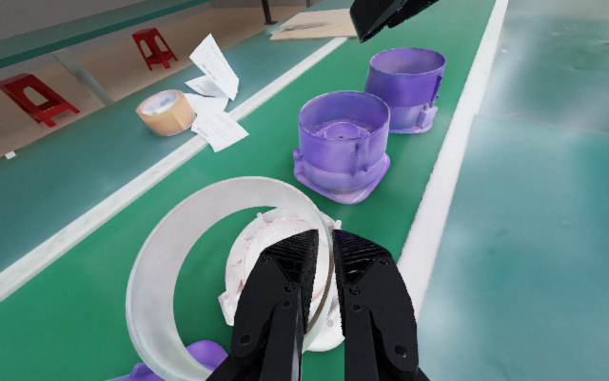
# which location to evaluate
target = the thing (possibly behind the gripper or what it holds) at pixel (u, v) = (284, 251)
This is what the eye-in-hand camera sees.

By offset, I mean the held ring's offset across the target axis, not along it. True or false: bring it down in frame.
False
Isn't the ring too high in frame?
No
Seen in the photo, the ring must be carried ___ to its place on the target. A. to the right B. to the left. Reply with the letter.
A
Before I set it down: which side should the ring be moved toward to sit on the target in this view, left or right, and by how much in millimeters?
Right, 19 millimeters
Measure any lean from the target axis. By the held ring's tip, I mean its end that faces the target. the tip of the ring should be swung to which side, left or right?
right
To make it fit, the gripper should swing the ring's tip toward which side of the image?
Right
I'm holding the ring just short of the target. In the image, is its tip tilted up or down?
Up
